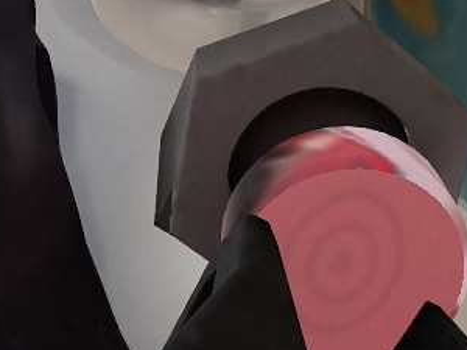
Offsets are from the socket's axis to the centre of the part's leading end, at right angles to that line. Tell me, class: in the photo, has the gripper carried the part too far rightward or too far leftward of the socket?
It has carried it too far leftward.

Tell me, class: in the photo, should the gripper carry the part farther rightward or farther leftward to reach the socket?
It should carry it farther rightward.

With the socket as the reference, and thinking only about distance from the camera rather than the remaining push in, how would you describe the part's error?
Closer to the camera than the target

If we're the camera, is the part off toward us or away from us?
toward us
